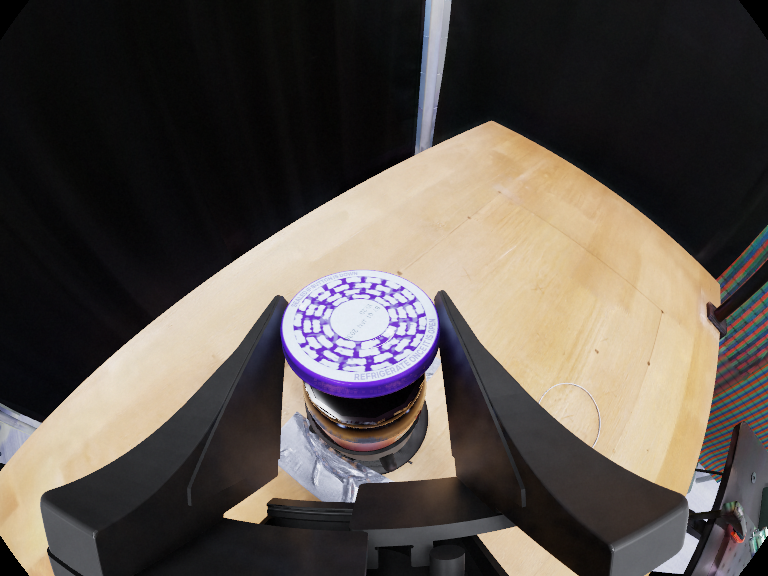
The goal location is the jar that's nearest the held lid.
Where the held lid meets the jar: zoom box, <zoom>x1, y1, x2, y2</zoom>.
<zoom>190, 190, 490, 490</zoom>
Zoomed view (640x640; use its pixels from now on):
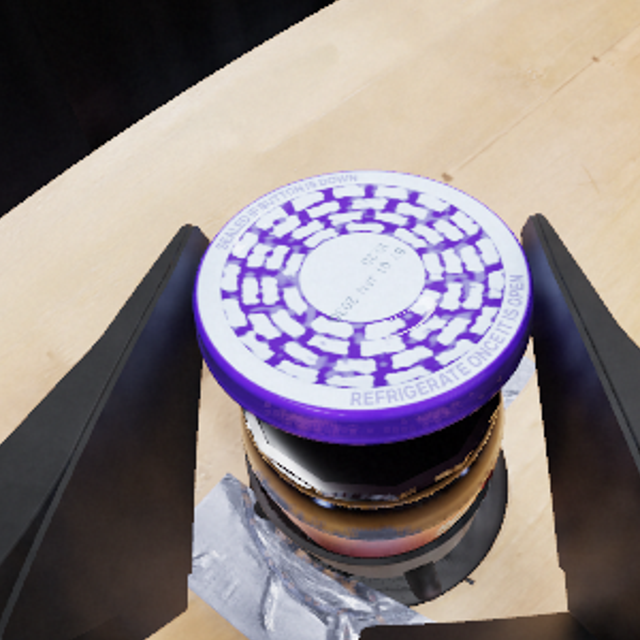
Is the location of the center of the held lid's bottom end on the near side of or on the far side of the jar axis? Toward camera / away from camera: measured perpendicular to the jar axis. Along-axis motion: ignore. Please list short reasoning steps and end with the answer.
Leading end at (363, 299), jar at (367, 362)
Gap along the axis ≈ 20.2 mm
Pushed straight on, it lands at (366, 340)
Its miss has a component of 22.7 px to the far side
Scale that way ≈ 4.16 px/mm
Offset = 22.7 / 4.16 = 5.5 mm
So: far side
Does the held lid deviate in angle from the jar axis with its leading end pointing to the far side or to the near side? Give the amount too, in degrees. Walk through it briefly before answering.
If it were straight, the held lid would be seen about 27° from end-on
It's seen about 43° from end-on
Its back end leans 43 - 27 = 16° to the far side, so its leading end points to the near side
So: near side, 16 degrees
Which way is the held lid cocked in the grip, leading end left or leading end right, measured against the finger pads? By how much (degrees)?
left, 1 degree
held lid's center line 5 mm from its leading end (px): (362, 282)
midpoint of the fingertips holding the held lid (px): (356, 226)
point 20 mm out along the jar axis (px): (364, 325)
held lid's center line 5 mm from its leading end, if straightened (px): (362, 288)
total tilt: 16 degrees
